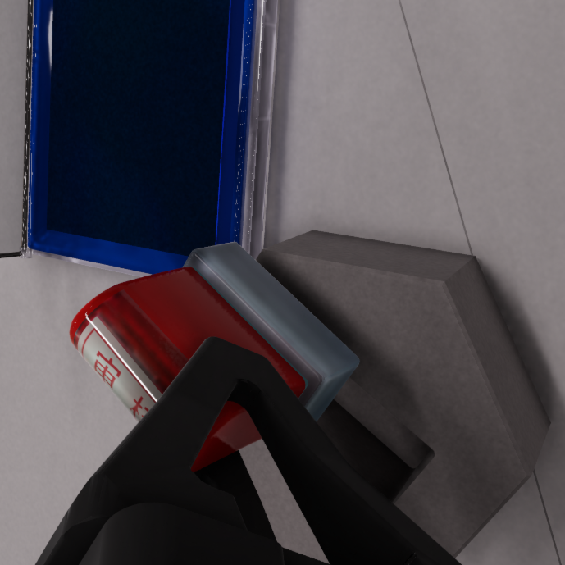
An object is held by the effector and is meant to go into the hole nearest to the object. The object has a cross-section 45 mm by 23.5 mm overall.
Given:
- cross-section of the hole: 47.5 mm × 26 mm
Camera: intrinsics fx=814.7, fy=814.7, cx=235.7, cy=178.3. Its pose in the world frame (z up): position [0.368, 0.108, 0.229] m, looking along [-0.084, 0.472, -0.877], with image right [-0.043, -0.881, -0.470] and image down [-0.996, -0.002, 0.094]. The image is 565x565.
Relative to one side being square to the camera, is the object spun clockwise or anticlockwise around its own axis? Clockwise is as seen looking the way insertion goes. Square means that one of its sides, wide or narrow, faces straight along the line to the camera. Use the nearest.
anticlockwise
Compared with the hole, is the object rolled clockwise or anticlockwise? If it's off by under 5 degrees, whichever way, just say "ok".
ok
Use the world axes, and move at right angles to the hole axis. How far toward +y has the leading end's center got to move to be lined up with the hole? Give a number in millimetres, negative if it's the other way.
-11.3
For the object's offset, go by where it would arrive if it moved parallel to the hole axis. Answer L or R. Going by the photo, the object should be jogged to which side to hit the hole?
R
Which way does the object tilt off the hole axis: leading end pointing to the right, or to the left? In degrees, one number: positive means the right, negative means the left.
+7.2
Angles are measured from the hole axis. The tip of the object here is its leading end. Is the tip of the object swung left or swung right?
It's swung right.
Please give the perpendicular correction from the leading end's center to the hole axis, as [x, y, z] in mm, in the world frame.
[-26.7, -11.3, 0.0]
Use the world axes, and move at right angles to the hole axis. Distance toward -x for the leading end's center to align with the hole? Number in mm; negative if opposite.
+26.7
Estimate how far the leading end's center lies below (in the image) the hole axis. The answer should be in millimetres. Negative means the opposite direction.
-26.1
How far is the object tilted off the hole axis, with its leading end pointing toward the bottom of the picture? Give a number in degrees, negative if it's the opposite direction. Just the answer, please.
+2.2
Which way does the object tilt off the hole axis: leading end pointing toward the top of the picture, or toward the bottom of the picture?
down
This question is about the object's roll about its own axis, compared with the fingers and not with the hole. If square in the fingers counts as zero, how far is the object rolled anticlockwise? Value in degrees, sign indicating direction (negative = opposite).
-0.4
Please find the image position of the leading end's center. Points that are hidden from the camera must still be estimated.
(272, 331)
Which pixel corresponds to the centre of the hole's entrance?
(334, 423)
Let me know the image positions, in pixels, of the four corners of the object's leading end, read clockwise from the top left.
(234, 239), (362, 360), (312, 428), (194, 306)
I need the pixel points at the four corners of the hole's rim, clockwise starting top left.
(292, 327), (437, 453), (378, 521), (243, 395)
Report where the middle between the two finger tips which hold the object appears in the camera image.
(217, 389)
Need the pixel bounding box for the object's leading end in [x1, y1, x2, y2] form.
[194, 239, 362, 428]
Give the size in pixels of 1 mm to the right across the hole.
3.7
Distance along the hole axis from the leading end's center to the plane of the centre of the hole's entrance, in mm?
12.0 mm
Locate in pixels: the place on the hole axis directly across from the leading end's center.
(317, 440)
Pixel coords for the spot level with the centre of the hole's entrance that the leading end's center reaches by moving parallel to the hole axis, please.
(291, 319)
